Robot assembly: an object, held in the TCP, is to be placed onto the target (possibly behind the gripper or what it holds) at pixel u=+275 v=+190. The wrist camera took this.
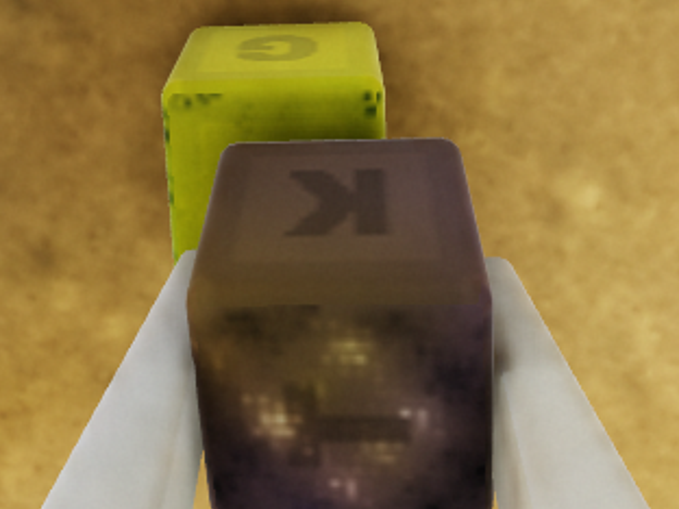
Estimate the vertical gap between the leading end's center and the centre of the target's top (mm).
5
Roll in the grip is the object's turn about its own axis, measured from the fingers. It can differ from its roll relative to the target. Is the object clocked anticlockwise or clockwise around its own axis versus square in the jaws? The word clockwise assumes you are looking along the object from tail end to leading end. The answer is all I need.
Anticlockwise
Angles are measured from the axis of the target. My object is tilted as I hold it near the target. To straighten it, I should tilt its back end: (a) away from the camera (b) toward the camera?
b
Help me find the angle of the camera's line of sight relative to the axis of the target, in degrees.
26
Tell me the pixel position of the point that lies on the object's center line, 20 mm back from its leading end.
[343, 324]
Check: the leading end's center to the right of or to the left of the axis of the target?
Right
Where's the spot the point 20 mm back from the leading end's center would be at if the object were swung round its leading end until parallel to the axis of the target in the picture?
[346, 307]
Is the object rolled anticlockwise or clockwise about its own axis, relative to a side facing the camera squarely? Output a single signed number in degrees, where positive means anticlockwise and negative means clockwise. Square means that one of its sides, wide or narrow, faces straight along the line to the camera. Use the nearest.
+3
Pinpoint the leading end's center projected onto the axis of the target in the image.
[274, 203]
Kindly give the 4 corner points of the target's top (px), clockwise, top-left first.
[161, 90], [380, 84], [386, 287], [176, 290]
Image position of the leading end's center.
[343, 234]
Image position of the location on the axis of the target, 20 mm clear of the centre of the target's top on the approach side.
[268, 254]
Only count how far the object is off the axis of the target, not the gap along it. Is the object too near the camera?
No
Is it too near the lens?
No
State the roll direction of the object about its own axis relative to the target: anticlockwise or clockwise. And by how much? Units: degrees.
1 degree anticlockwise
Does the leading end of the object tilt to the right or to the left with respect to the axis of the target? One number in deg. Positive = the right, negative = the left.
+1
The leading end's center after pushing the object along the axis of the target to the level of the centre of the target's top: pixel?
[343, 220]
